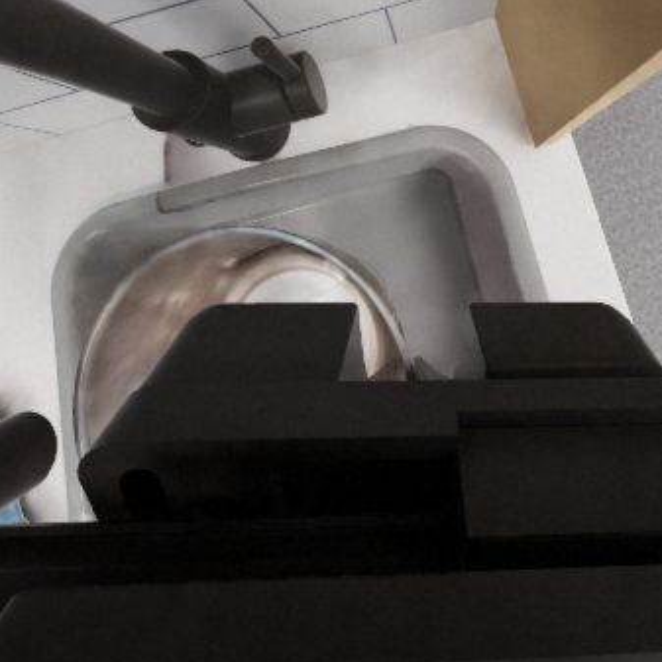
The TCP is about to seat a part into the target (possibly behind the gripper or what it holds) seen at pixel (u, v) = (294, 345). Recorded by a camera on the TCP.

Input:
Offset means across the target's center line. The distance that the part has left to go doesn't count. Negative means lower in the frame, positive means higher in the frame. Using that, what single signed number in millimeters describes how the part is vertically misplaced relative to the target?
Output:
+4 mm
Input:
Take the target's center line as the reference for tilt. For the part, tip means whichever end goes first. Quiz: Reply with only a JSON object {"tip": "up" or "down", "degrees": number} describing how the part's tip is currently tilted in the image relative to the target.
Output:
{"tip": "up", "degrees": 5}
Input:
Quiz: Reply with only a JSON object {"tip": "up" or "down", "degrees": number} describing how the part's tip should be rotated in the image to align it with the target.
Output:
{"tip": "down", "degrees": 5}
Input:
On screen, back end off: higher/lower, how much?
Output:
Lower, 5°
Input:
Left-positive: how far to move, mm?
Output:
6 mm
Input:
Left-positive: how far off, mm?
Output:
-6 mm
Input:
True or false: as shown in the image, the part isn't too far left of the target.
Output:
True
